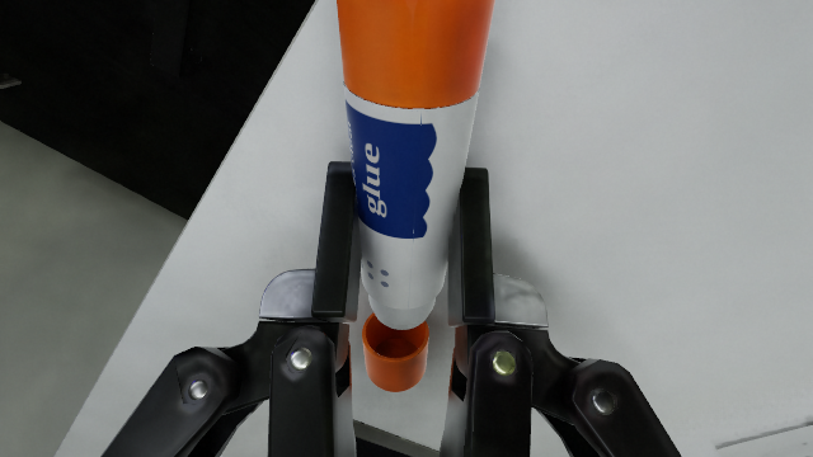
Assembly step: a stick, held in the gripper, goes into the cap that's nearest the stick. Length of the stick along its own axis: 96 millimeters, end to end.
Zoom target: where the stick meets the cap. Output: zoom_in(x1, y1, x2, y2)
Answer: zoom_in(240, 10, 610, 380)
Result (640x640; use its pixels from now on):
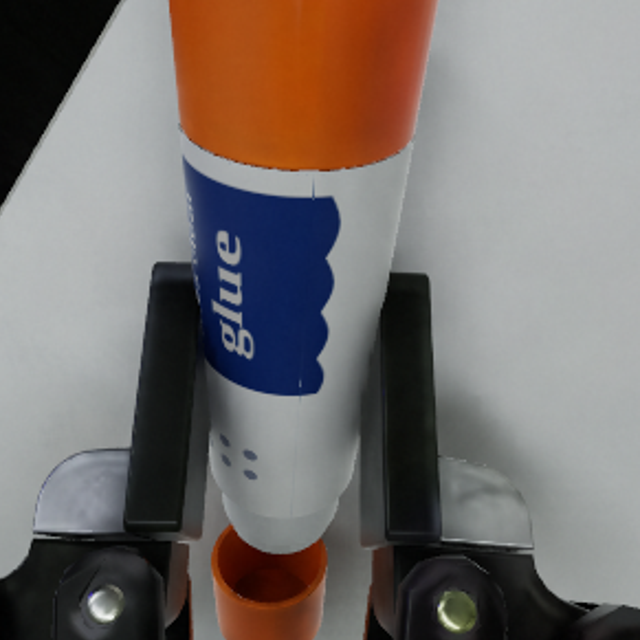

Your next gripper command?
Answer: Swing the stick's tail end 6.8° away from the camera, pivoting on its leading end. Shift the stick 2.4 mm left and 2.8 mm away from the camera. Then guide it straight in.

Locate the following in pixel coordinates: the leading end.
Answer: (280, 508)

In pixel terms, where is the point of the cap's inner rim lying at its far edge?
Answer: (269, 514)

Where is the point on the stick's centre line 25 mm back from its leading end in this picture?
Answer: (283, 429)

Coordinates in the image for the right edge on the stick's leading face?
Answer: (330, 508)

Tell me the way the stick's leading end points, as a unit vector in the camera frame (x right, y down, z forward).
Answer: [-0.04, 0.72, 0.69]

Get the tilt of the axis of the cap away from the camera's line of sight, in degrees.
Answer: 35.9°

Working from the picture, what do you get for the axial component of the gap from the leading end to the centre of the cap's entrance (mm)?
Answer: 20.1 mm

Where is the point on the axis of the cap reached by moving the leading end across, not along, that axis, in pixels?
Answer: (268, 497)

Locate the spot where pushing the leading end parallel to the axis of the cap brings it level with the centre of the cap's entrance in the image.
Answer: (279, 565)
